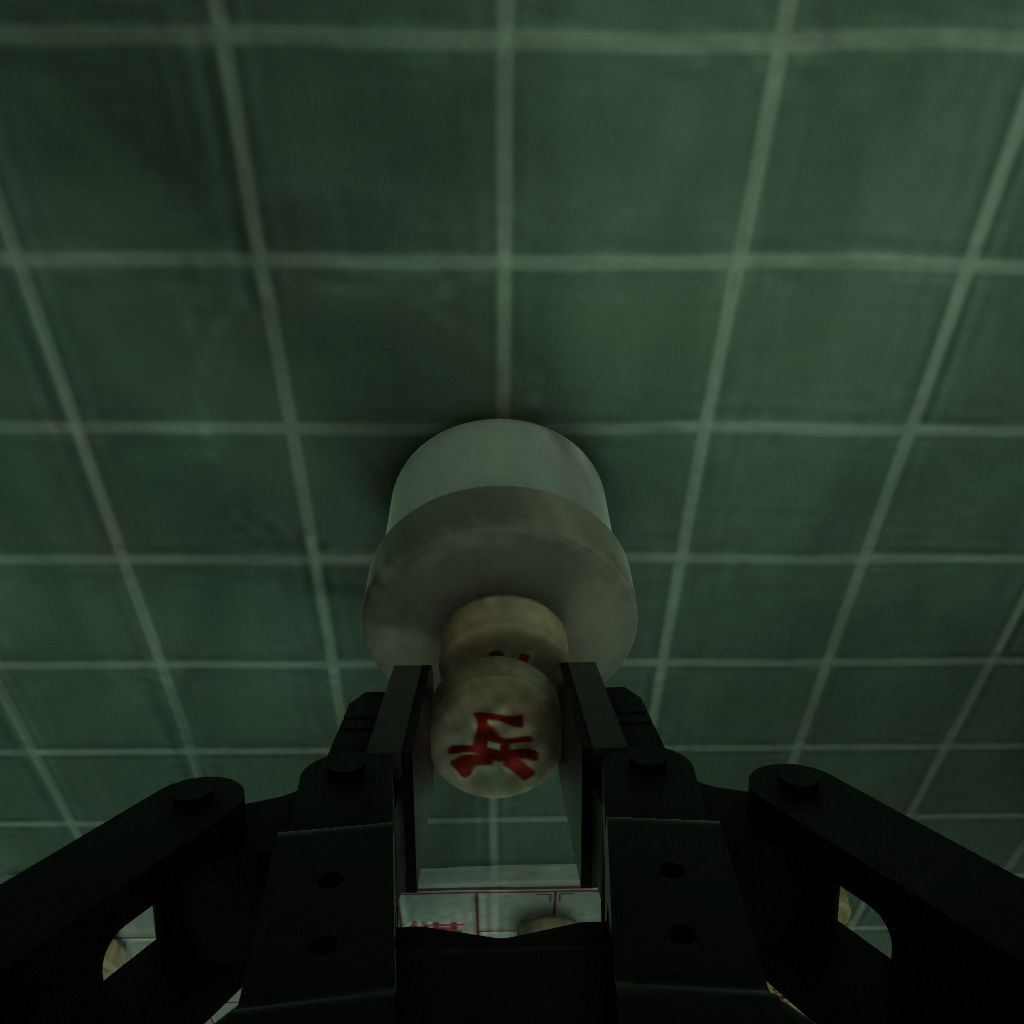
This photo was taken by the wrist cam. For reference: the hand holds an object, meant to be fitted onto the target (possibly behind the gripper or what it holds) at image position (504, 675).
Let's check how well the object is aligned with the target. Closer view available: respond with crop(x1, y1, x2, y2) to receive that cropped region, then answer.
crop(340, 530, 630, 820)
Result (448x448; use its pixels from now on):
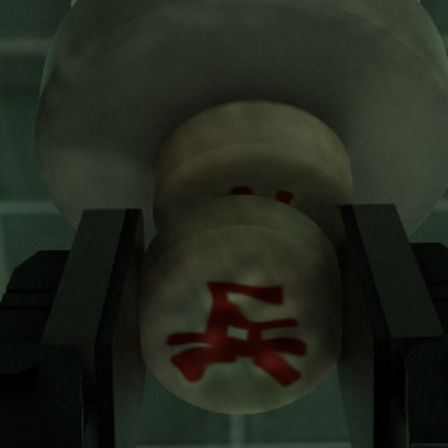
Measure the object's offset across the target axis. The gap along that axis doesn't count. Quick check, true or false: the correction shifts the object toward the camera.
True
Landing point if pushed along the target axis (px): [240, 248]
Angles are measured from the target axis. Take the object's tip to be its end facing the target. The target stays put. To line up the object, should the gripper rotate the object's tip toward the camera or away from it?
Rotate the tip 19° toward the camera.
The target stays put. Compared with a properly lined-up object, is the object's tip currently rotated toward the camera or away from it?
The tip is rotated 19° away from the camera.
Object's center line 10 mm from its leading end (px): [241, 328]
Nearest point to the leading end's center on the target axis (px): [254, 257]
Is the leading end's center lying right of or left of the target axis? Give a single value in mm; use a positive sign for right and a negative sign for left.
-1.8
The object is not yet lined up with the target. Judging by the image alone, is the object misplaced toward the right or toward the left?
Toward the left
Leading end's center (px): [240, 281]
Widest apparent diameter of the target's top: 200 px
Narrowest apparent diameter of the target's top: 135 px
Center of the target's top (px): [254, 224]
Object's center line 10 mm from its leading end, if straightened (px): [240, 350]
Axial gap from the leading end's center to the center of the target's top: 5.2 mm
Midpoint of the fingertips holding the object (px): [241, 306]
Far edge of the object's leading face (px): [241, 369]
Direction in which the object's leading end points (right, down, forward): [-0.03, -0.31, 0.95]
